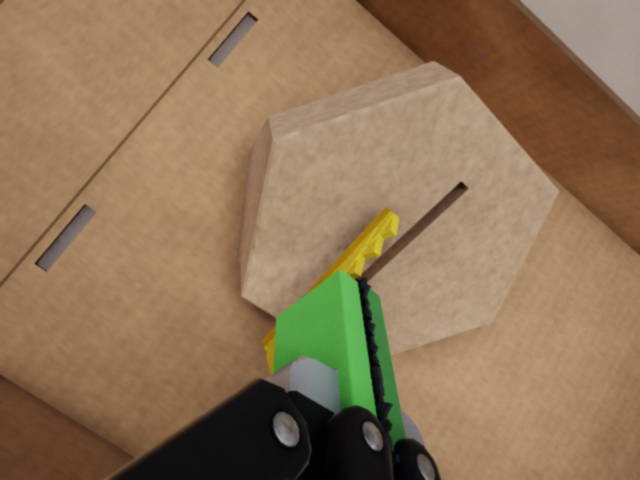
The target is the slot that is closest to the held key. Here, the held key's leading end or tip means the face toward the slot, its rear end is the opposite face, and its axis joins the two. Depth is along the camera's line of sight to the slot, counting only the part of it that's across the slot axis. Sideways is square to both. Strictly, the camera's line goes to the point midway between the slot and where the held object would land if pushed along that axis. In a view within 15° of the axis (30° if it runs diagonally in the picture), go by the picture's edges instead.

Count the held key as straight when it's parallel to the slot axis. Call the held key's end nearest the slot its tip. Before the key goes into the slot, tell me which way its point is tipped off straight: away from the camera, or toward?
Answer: Away
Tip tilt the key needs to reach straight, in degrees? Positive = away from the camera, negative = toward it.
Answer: -4°
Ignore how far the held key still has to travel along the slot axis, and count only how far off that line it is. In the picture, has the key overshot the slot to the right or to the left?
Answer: It has overshot to the left.
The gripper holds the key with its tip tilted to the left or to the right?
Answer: The tip is tilted to the left.
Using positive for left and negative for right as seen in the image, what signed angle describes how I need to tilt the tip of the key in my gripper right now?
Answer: -8°
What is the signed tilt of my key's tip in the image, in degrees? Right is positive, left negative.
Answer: -8°
